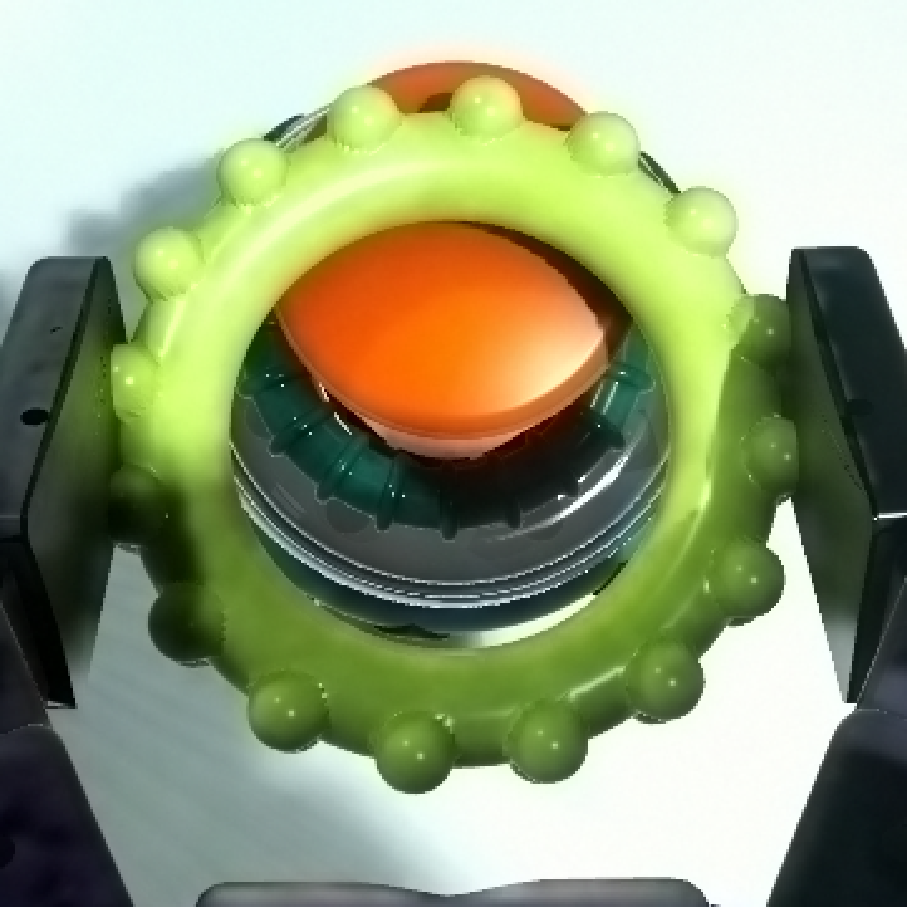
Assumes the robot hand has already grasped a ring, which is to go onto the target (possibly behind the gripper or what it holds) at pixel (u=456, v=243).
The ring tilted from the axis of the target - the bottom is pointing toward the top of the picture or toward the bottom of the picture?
Down
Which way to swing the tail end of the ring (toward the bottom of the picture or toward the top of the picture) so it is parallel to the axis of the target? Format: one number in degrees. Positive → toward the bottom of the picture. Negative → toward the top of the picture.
7
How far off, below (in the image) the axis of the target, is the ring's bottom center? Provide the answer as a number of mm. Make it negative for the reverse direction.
20.6
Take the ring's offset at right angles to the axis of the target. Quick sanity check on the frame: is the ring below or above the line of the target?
Below
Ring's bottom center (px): (449, 440)
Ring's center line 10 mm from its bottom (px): (451, 423)
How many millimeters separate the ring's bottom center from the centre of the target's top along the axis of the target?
Unclear from nearly end-on: roughly 0 to 12 mm. A look from the side would help.
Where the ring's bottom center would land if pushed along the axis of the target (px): (449, 442)
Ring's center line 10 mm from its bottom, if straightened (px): (450, 436)
